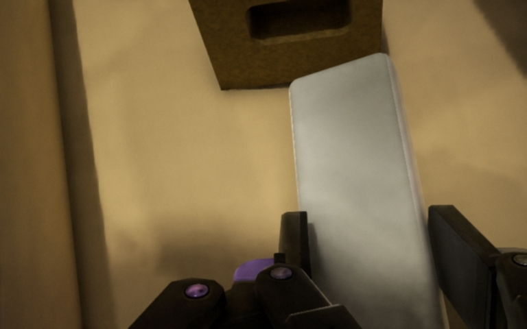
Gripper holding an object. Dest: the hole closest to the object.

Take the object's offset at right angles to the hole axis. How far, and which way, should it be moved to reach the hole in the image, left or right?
14 mm left
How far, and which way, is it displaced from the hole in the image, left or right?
14 mm right
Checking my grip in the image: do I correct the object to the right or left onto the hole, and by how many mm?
Left, 14 mm
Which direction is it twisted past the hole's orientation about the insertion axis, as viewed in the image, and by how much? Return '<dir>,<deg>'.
counterclockwise,17
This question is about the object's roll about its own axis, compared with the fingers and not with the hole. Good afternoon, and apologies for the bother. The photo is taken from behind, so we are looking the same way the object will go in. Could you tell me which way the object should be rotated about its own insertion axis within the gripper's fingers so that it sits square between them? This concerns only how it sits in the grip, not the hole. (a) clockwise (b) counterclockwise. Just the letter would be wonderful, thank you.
a
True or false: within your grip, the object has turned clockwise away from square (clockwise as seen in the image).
False
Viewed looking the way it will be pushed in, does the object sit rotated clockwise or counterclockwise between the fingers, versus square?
counterclockwise
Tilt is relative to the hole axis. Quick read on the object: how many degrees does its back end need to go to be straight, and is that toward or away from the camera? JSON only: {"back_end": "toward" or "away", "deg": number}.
{"back_end": "toward", "deg": 4}
